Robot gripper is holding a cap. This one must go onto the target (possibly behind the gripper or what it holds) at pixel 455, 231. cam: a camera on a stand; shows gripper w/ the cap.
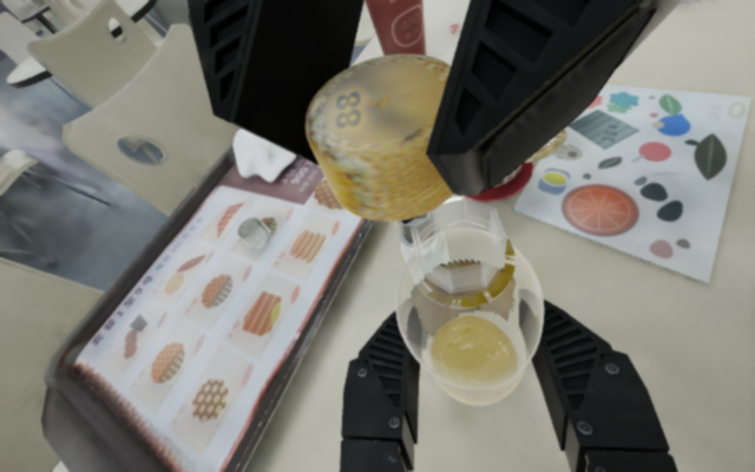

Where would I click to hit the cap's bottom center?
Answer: (395, 165)

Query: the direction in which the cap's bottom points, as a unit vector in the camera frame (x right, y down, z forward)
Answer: [0.20, 0.50, 0.84]

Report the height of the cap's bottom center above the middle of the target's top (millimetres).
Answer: 23.7

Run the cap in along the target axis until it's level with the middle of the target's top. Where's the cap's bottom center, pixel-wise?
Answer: (414, 223)

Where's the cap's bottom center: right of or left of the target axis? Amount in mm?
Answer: 10.6 mm left

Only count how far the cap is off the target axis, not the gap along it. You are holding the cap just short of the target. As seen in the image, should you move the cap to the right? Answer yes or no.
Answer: Yes

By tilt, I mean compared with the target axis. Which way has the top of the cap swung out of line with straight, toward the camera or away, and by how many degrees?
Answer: Toward the camera, 2°

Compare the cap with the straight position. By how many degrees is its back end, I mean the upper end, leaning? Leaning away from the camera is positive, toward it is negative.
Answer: -2°

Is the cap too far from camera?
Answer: Yes

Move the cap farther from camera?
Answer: No

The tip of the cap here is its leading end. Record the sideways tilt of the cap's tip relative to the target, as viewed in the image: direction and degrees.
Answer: Left, 4°

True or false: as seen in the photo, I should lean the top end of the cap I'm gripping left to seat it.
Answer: True
